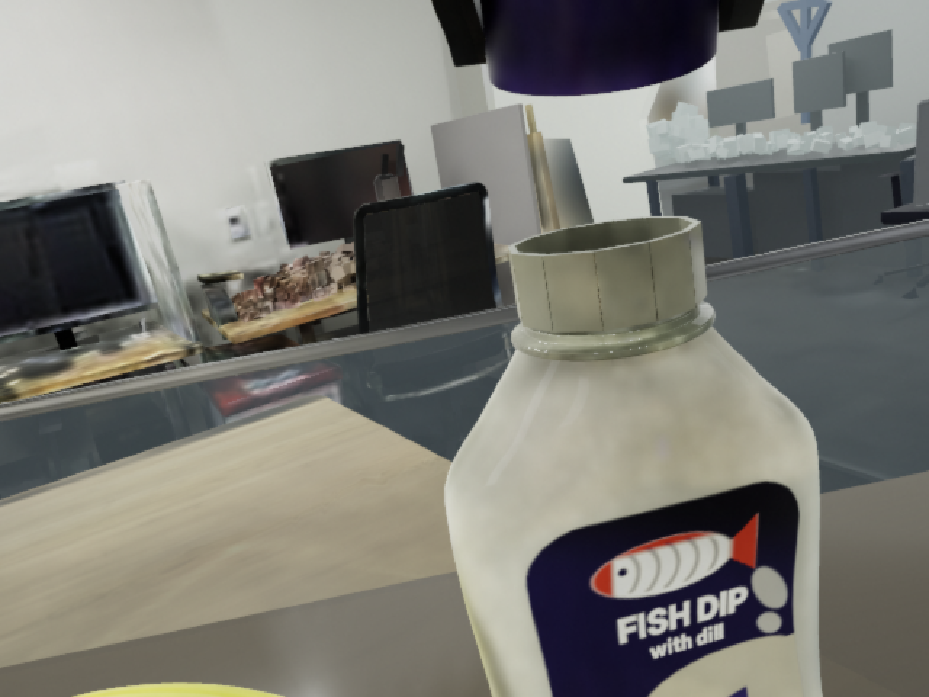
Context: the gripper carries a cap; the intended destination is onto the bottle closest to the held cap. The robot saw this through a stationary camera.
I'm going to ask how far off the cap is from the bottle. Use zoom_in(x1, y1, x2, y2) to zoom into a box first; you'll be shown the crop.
zoom_in(410, 0, 820, 410)
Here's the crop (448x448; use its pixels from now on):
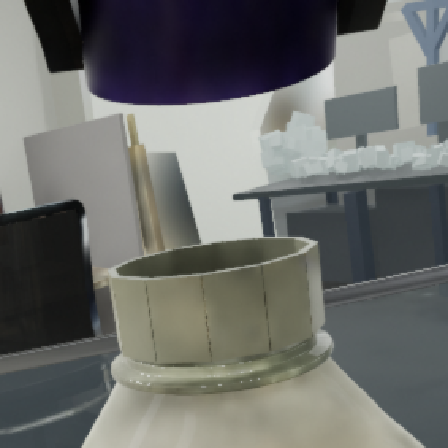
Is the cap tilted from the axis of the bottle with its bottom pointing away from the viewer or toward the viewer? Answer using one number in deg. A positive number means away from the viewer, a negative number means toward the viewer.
16
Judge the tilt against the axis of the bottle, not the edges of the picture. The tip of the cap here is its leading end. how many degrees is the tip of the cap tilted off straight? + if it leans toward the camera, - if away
-16°
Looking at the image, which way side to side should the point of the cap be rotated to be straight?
Right
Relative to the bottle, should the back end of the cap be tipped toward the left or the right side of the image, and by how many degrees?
Toward the left side, 3 degrees
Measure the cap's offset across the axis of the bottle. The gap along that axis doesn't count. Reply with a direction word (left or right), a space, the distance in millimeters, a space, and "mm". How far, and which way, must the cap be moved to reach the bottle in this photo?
left 3.8 mm
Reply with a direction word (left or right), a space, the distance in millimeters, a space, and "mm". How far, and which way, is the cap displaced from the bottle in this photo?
right 3.8 mm
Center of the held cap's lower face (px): (210, 69)
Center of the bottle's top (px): (208, 256)
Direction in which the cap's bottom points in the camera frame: [0.16, 0.84, 0.52]
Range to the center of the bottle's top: 15.2 cm
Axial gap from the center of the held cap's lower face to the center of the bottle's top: 30.4 mm
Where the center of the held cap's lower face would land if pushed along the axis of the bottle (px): (230, 252)
